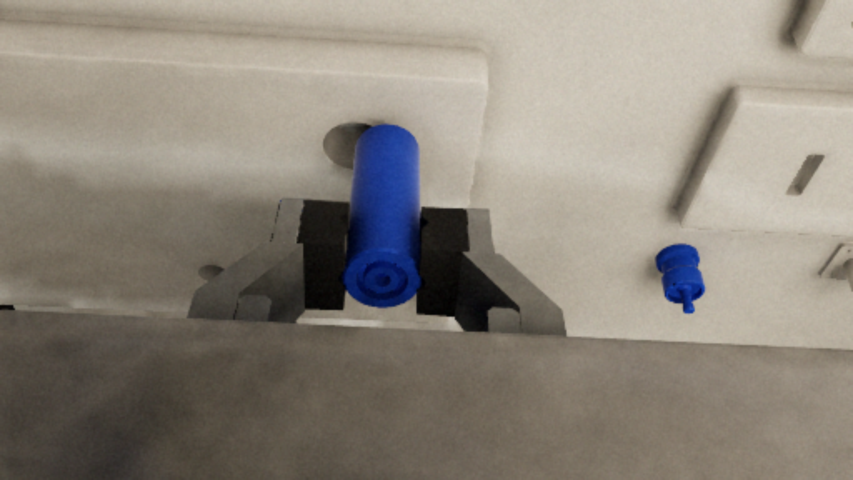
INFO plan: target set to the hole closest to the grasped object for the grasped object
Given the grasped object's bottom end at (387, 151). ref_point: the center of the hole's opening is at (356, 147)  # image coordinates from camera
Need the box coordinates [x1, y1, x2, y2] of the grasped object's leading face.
[355, 123, 419, 178]

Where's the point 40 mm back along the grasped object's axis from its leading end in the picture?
(383, 251)

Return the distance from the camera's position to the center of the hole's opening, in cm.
21.6 cm

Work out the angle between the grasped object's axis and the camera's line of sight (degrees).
32 degrees

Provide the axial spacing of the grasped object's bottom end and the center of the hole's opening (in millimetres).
4.8 mm

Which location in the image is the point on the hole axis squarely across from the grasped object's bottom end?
(355, 160)

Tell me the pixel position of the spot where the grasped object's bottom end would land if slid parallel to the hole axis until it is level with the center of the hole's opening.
(388, 137)

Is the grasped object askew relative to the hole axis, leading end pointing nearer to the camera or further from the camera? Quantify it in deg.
further, 13 degrees

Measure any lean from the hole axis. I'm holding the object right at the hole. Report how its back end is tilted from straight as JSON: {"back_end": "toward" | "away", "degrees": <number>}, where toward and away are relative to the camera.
{"back_end": "toward", "degrees": 13}

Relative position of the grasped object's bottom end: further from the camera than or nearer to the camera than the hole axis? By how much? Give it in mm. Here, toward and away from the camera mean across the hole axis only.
nearer, 4.2 mm

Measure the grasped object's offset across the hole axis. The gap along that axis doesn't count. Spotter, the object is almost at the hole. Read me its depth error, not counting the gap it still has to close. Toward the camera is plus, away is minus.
+4.2 mm
